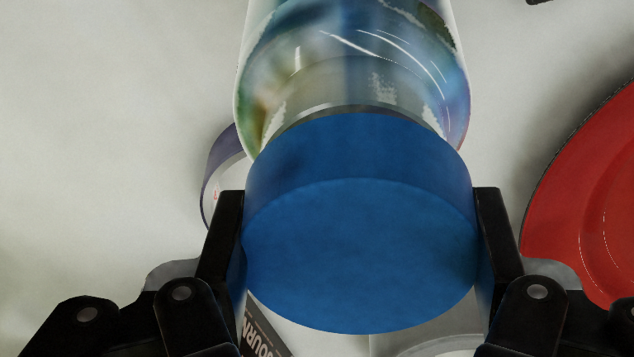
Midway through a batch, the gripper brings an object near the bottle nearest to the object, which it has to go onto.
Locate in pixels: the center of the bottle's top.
(354, 179)
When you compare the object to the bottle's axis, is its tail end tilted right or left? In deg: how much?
1° left
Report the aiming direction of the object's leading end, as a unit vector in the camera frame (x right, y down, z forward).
[0.04, -0.70, 0.72]
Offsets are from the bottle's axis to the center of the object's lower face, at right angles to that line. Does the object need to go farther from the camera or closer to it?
Closer to the camera, by 1.3 mm.
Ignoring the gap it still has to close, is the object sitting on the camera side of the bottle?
No
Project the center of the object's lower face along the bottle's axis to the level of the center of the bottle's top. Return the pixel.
(357, 182)
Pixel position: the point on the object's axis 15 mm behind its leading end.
(358, 243)
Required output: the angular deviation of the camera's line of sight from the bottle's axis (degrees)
41
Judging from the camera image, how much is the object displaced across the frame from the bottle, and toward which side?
0.7 mm toward the right
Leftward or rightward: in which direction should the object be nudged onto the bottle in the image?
Leftward
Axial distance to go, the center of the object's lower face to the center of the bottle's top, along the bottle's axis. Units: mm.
7.0 mm
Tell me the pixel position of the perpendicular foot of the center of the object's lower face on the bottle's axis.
(354, 196)
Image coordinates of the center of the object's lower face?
(357, 200)
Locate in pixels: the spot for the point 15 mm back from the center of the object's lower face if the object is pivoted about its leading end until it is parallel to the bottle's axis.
(359, 240)
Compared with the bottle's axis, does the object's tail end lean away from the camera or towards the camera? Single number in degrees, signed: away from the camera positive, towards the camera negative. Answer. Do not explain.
3
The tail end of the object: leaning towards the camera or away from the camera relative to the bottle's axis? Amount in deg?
3° away
